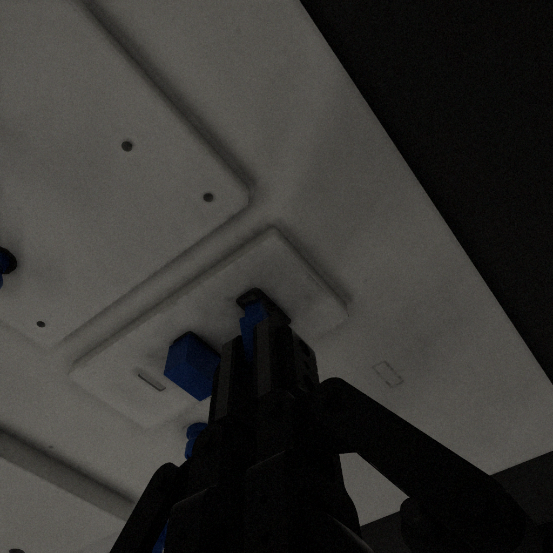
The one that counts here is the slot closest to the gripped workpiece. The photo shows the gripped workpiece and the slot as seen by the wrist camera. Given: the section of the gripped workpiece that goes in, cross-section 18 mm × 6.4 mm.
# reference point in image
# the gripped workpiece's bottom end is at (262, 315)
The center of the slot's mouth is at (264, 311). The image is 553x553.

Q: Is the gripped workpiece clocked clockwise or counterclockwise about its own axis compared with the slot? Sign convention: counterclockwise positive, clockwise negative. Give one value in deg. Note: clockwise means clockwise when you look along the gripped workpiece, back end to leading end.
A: -14.4
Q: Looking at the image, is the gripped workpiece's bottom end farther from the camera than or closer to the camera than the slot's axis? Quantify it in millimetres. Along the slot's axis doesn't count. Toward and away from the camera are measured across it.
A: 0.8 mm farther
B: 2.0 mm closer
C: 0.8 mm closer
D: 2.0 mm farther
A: D
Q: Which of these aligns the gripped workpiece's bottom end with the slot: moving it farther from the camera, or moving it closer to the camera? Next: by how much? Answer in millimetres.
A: closer, 2.0 mm
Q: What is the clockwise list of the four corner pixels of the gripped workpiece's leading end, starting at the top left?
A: (245, 302), (260, 297), (278, 328), (264, 333)
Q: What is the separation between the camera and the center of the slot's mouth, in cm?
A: 19.8 cm
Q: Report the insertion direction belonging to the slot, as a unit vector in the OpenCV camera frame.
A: [-0.03, -0.59, 0.81]
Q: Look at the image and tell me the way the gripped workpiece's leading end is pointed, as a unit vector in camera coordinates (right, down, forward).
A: [-0.03, -0.59, 0.80]
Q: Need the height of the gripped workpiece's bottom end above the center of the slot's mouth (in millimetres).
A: 0.4 mm
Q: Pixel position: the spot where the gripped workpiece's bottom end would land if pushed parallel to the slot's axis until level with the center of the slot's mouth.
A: (262, 315)
